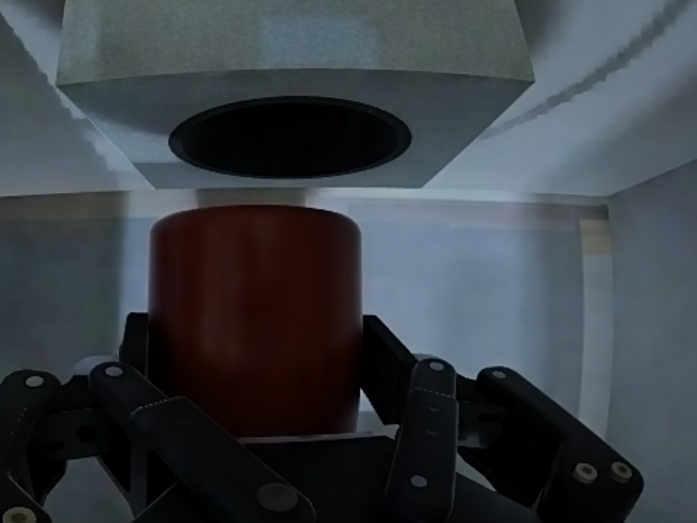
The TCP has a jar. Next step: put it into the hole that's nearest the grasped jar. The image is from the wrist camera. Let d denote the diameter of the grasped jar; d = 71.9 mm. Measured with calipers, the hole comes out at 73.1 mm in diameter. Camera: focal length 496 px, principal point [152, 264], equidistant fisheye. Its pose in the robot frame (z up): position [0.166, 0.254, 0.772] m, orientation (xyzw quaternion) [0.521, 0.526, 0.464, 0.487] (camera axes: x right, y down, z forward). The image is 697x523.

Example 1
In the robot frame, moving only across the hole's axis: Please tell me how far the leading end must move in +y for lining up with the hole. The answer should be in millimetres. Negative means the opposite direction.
10.6
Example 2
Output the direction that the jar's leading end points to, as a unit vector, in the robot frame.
[0.00, -0.01, -1.00]
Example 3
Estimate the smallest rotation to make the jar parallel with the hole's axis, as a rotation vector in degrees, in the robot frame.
[0, 0, 0]
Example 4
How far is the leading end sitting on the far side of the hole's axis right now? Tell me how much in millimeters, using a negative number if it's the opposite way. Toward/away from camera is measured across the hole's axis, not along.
6.9
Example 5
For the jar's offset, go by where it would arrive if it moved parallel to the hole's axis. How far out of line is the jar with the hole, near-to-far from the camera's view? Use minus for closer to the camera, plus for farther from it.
+6.9 mm
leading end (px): [255, 223]
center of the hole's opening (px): [290, 147]
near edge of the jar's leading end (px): [250, 201]
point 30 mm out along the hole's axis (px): [292, 235]
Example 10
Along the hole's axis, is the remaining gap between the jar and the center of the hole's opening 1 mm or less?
no
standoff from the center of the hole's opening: 24.9 mm
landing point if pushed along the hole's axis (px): [254, 154]
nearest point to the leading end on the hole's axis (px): [292, 220]
